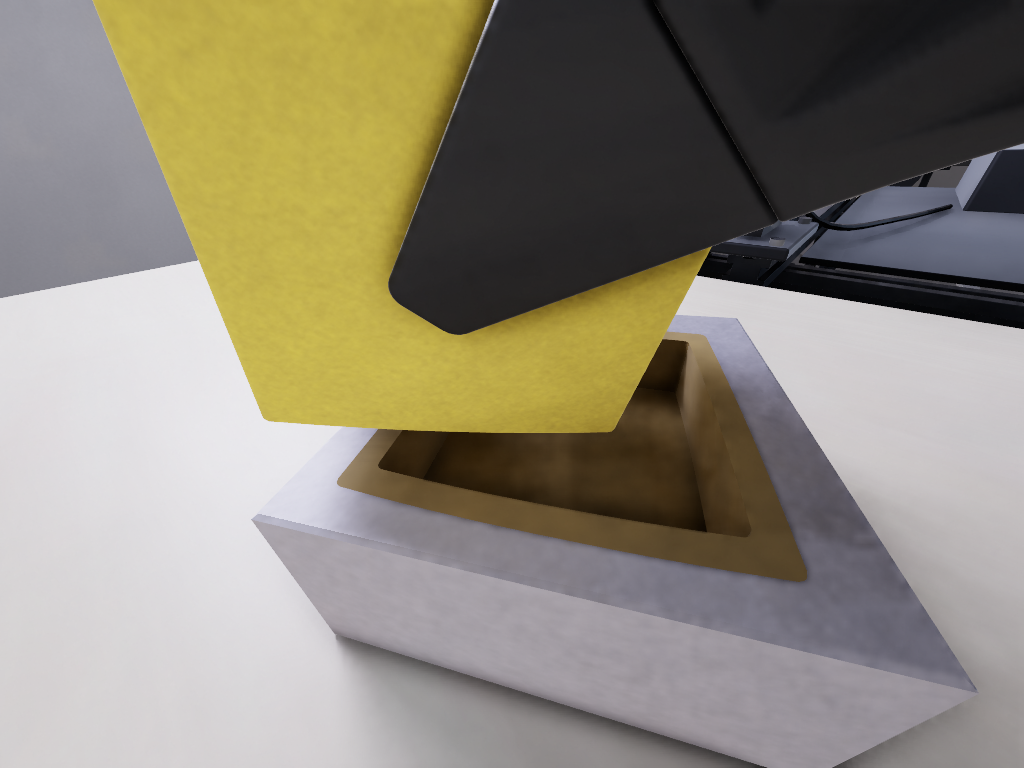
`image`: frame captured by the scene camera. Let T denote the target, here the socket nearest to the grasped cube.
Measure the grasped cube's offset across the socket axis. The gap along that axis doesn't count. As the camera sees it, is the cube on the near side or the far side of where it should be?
the far side

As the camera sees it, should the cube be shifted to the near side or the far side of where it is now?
the near side

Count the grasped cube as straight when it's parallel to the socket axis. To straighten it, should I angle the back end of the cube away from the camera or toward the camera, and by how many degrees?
Away from the camera, 8 degrees

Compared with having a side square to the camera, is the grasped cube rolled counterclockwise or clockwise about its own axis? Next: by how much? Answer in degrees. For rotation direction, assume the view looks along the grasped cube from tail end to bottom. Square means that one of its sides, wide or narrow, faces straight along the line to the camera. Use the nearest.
counterclockwise, 2°

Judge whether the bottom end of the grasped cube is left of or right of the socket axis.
left

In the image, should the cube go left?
No

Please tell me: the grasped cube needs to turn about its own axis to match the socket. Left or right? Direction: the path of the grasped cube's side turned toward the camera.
left

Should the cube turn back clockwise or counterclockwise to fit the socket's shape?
clockwise

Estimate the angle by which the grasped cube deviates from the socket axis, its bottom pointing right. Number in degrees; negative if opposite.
-11

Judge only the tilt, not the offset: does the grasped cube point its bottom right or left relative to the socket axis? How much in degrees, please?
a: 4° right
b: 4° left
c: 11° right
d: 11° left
d
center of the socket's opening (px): [565, 391]
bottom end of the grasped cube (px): [455, 333]
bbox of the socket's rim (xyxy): [368, 325, 760, 544]
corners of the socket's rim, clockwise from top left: [480, 325], [690, 340], [760, 544], [368, 472]
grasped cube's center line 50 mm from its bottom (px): [476, 45]
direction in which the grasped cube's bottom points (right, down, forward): [-0.16, 0.74, 0.65]
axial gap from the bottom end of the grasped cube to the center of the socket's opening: 11.2 mm
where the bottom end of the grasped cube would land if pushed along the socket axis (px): [461, 373]
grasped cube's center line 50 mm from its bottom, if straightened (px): [414, 46]
